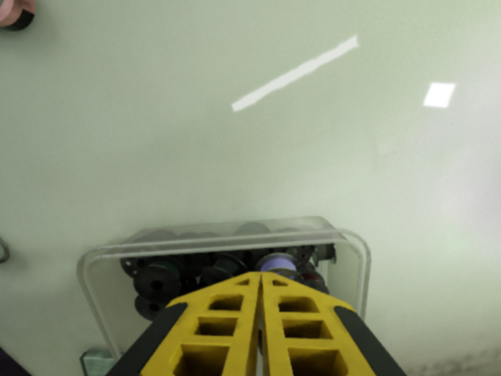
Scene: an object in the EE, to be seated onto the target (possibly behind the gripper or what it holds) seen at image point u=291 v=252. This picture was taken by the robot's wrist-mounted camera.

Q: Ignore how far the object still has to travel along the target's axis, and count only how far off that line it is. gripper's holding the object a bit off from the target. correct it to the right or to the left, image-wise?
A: to the right
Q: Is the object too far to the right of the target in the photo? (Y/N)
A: N
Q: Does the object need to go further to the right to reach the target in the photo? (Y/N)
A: Y
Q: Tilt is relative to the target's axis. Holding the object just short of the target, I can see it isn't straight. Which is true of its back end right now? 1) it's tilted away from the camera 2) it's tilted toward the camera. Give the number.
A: 1
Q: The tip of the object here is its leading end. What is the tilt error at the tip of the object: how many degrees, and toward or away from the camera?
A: 11° toward the camera
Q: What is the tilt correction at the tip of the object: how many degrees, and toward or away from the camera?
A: 11° away from the camera
